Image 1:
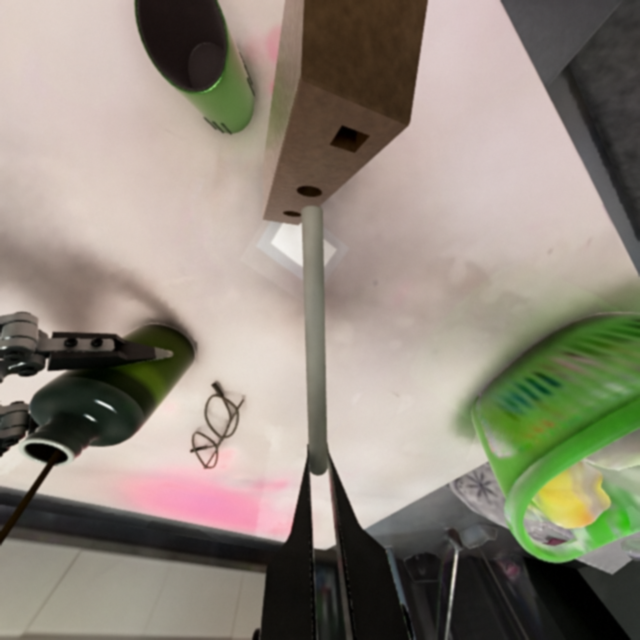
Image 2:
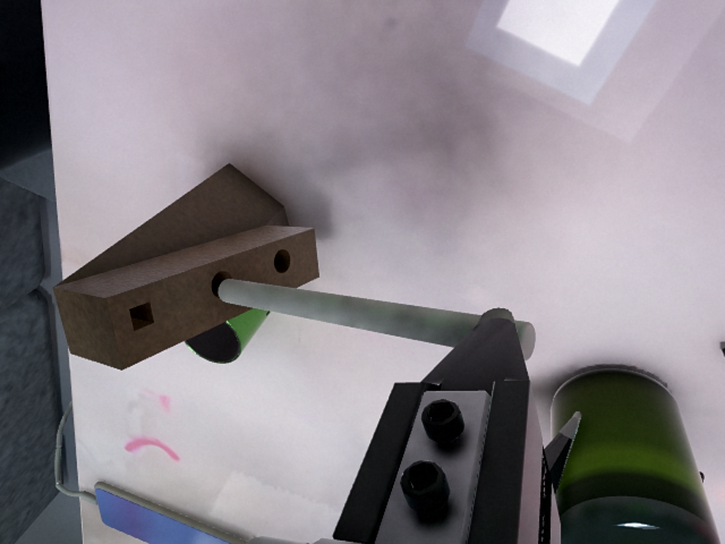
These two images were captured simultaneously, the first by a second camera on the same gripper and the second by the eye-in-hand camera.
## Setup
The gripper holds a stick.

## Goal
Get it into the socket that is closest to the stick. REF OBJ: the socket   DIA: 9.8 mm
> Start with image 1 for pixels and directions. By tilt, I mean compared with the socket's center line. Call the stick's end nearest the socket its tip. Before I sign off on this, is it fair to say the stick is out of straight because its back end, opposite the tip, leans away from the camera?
No
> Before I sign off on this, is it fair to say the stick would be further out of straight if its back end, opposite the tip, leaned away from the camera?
No
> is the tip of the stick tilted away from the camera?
yes
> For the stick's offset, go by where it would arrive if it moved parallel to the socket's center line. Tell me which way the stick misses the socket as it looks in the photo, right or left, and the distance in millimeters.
Right, 1 millimeter
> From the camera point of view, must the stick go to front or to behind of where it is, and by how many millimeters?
To behind, 4 mm
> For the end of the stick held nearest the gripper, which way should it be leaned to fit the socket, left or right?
left
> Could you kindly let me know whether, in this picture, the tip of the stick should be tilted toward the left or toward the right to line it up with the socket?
The tip should be tilted toward the right.
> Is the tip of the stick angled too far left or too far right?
Too far left
